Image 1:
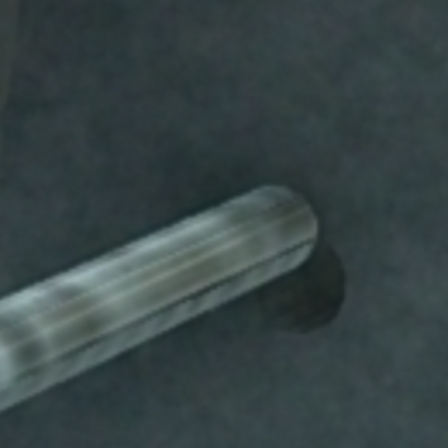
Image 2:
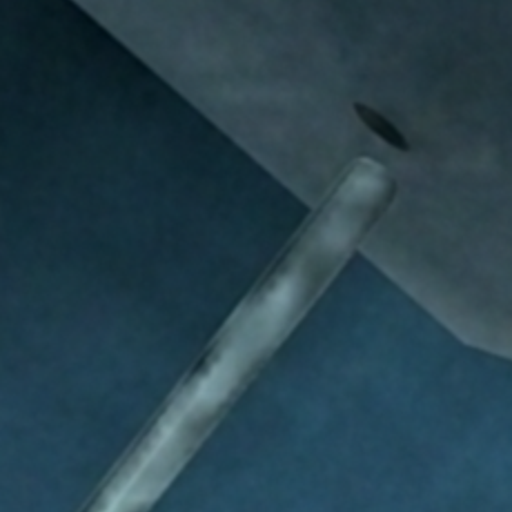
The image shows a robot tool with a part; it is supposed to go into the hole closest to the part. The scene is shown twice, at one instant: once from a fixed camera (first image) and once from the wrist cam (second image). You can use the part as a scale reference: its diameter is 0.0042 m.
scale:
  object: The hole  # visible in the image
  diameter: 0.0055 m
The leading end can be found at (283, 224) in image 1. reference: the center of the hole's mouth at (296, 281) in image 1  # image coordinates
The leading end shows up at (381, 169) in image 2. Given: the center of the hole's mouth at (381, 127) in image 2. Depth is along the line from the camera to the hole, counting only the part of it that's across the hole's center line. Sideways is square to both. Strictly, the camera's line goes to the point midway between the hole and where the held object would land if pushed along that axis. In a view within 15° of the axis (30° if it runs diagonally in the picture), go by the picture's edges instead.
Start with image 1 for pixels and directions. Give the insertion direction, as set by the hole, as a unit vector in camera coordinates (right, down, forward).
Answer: [0.26, -0.28, 0.92]
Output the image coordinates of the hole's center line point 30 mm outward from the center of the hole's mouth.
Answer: (59, 393)
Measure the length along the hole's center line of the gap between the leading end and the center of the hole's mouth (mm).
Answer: 2.8
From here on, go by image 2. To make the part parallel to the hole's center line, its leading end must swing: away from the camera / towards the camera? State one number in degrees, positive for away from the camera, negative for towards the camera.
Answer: 0
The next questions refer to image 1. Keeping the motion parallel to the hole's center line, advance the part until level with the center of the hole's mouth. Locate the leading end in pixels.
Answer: (303, 215)
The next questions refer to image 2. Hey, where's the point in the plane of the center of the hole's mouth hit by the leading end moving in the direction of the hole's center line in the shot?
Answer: (408, 137)
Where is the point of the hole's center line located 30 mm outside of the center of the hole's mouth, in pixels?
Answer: (128, 431)
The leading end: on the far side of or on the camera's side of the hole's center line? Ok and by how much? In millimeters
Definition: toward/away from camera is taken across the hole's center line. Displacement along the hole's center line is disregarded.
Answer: 2.8 mm to the camera's side
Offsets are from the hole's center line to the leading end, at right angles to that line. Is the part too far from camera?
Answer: No
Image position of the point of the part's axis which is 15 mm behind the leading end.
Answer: (251, 334)
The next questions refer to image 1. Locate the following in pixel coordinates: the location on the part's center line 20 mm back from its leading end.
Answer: (142, 289)
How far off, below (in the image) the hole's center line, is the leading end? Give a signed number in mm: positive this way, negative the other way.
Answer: -2.8
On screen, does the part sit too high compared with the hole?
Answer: Yes
